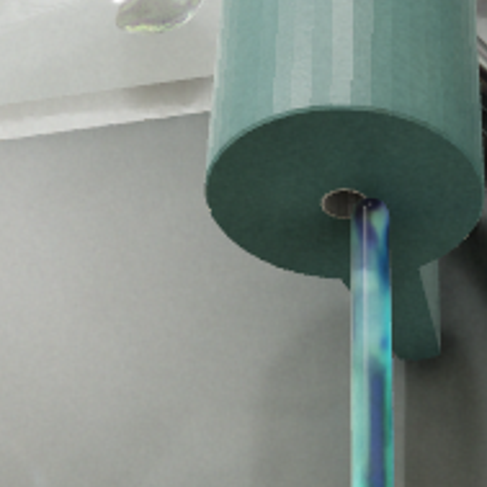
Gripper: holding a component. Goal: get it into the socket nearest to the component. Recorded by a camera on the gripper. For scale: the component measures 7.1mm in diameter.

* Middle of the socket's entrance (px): (345, 204)
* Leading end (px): (370, 205)
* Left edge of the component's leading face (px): (351, 205)
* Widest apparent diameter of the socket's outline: 44 px
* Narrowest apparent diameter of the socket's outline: 27 px
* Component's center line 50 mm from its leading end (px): (372, 459)
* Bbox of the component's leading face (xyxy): [351, 195, 388, 215]
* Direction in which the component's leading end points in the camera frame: [-0.01, -0.94, 0.34]

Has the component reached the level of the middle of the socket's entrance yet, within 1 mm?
Yes
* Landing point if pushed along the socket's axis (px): (370, 204)

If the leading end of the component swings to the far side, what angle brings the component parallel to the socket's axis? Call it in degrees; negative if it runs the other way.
+5

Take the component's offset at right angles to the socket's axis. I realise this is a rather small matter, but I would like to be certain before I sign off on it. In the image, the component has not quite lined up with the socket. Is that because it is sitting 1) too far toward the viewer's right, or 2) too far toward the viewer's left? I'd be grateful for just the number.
1

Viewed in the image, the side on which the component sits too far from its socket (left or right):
Right
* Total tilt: 5 deg
